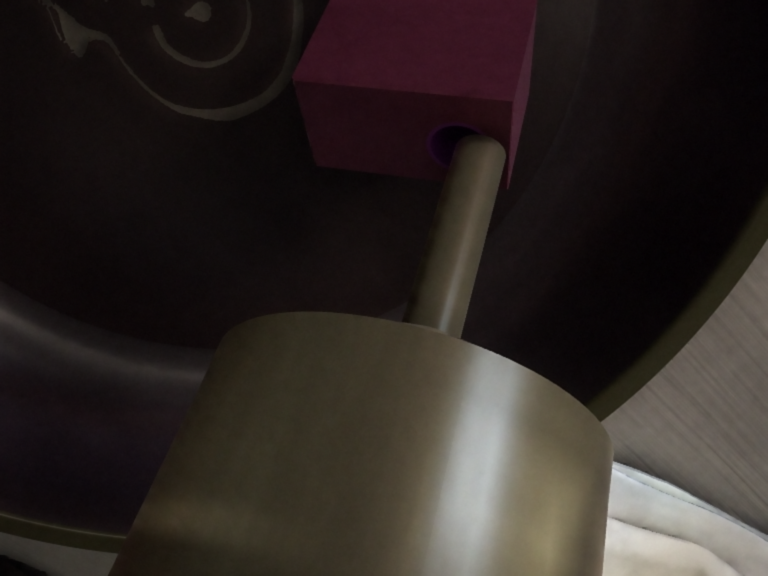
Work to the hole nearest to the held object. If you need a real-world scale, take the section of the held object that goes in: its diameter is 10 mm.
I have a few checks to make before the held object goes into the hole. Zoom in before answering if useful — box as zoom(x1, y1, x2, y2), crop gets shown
zoom(400, 90, 650, 340)
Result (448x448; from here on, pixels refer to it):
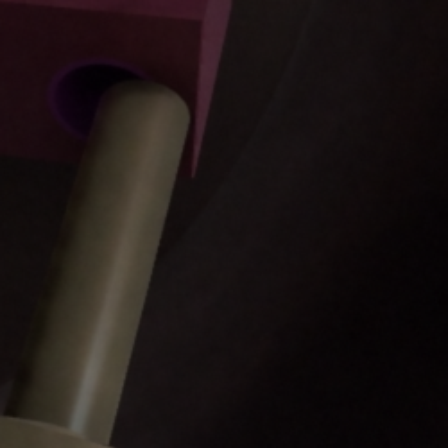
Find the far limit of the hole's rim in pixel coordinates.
(98, 140)
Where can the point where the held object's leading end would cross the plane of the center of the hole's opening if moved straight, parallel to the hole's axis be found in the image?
(144, 111)
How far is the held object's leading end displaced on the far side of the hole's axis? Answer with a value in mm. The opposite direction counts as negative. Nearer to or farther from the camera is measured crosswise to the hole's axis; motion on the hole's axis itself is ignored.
-0.4
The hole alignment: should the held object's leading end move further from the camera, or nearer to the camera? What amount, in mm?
Further, 0.4 mm
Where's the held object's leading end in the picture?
(143, 113)
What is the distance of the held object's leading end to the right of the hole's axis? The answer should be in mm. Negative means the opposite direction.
4.1
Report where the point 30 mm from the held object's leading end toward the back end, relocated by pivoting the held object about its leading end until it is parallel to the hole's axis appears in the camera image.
(86, 337)
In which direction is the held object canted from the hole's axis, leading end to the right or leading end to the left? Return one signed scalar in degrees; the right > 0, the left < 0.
1
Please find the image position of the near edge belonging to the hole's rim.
(116, 66)
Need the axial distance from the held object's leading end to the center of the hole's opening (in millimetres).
0.3 mm
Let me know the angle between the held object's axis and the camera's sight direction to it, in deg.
47 degrees
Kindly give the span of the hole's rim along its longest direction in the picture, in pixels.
108 px
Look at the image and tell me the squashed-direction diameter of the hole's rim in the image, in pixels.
76 px
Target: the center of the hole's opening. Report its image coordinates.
(107, 104)
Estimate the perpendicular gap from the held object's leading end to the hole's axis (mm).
4.1 mm
